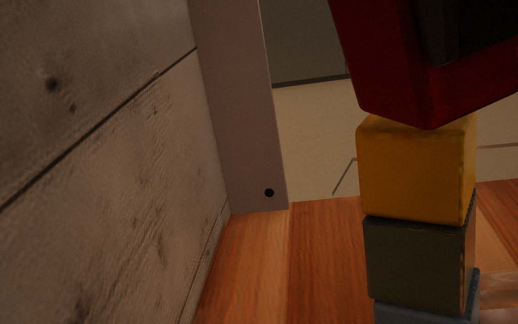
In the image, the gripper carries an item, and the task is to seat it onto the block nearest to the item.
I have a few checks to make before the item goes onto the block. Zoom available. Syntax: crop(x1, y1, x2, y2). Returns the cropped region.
crop(288, 0, 518, 230)
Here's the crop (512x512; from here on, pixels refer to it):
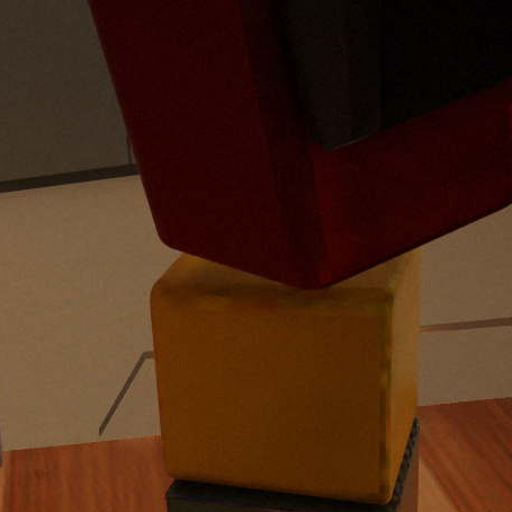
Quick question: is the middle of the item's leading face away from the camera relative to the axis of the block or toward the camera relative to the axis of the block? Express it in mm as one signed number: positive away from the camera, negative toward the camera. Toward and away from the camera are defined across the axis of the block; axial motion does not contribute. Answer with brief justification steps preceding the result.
Leading end at (328, 169), block at (287, 251)
Gap along the axis ≈ 14.0 mm
Pushed straight on, it lands at (330, 283)
Its miss has a component of 33.2 px toward the camera
Scale that way ≈ 2.73 px/mm
Offset = 33.2 / 2.73 = 12.2 mm
=> -12.2
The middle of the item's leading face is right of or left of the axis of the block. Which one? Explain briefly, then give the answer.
Leading end at (328, 169), block at (287, 251)
Gap along the axis ≈ 14.0 mm
Pushed straight on, it lands at (330, 283)
Its miss has a component of 41.6 px right
Scale that way ≈ 8.38 px/mm
Offset = 41.6 / 8.38 = 5.0 mm
=> right
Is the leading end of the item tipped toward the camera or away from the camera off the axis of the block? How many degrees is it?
21 degrees away
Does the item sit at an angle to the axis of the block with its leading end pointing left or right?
right
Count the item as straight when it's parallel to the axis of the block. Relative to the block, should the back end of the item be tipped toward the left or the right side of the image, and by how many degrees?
Toward the right side, 7 degrees
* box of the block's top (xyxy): [145, 218, 423, 294]
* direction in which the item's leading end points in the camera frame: [0.36, 0.69, 0.63]
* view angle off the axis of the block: 71 degrees
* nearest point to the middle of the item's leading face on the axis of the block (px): (284, 147)
